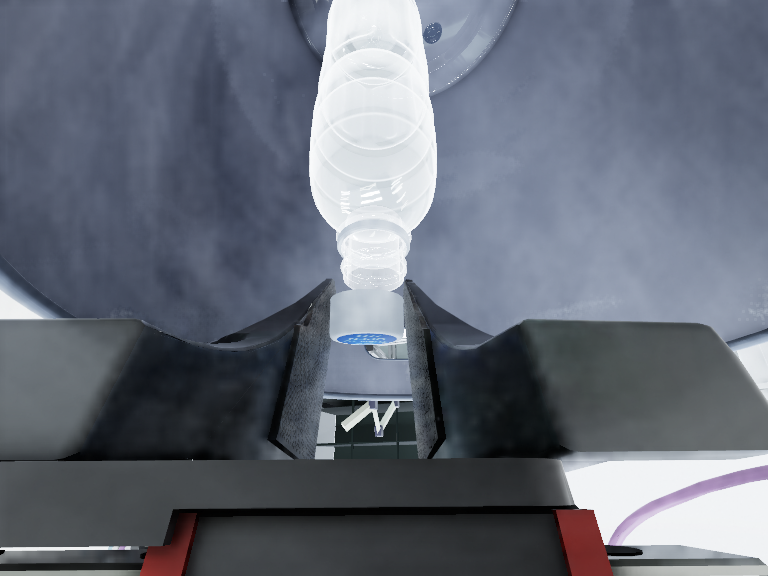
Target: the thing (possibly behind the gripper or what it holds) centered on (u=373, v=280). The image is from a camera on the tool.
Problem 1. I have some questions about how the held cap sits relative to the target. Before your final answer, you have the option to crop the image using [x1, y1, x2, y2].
[320, 230, 450, 360]
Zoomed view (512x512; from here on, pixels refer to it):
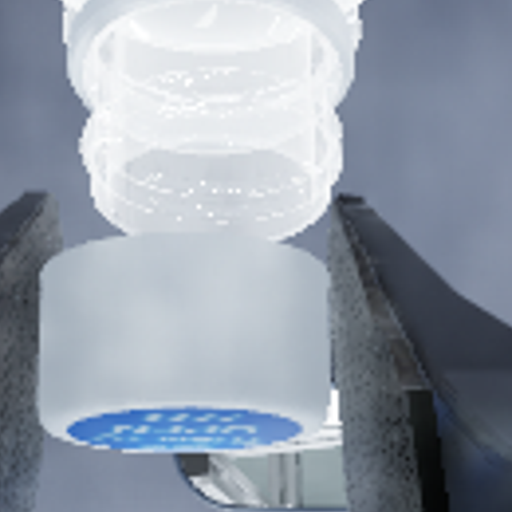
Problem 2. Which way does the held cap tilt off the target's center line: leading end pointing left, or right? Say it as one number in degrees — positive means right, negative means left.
0
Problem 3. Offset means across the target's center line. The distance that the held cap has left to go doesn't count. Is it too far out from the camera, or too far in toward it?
Too far out from the camera, 9.1 mm.
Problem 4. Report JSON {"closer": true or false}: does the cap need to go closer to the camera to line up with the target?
{"closer": true}
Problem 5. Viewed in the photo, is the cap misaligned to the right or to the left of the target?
Left
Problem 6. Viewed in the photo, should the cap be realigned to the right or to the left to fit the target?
Right
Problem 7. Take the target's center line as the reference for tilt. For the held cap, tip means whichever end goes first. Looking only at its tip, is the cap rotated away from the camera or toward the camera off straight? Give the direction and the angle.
Toward the camera, 8°
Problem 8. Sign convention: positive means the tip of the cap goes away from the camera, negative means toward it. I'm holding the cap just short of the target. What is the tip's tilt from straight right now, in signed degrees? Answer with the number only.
-8
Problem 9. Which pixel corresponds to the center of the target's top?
(211, 198)
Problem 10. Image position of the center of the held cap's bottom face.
(185, 279)
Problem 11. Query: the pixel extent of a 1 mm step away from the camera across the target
4.8
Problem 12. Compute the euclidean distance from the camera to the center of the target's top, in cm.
13.0 cm
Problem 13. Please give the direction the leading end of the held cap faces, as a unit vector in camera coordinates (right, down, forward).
[-0.02, -0.94, 0.34]
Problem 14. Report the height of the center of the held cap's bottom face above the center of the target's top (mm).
4.9 mm
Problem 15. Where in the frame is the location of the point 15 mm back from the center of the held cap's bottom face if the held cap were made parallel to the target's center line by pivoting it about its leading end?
(184, 411)
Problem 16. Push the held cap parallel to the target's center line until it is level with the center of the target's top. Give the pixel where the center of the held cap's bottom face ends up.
(185, 239)
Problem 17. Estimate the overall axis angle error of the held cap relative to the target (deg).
8 degrees
